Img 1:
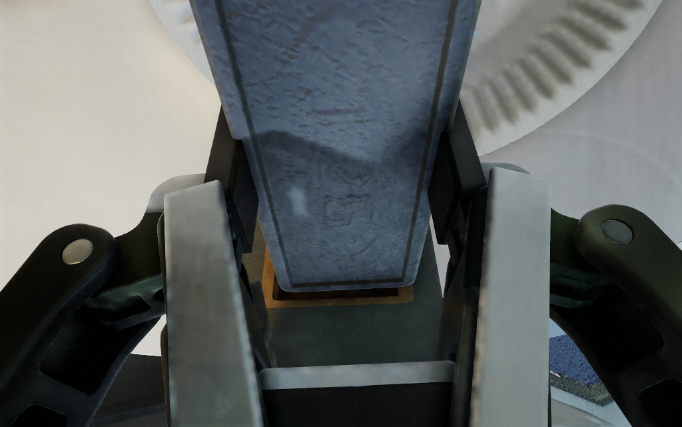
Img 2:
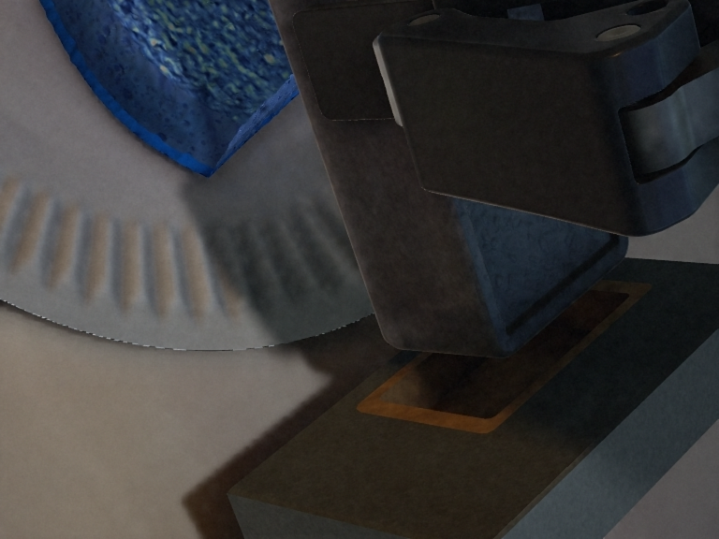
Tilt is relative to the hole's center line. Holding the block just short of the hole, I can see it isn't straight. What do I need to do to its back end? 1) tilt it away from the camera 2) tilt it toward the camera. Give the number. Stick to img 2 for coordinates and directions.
2
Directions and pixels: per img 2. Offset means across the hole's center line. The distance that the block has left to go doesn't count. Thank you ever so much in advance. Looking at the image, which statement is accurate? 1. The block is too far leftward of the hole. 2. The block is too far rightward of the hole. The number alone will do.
2
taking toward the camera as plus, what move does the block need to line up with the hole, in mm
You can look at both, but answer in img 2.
+1.9 mm
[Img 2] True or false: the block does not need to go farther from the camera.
True
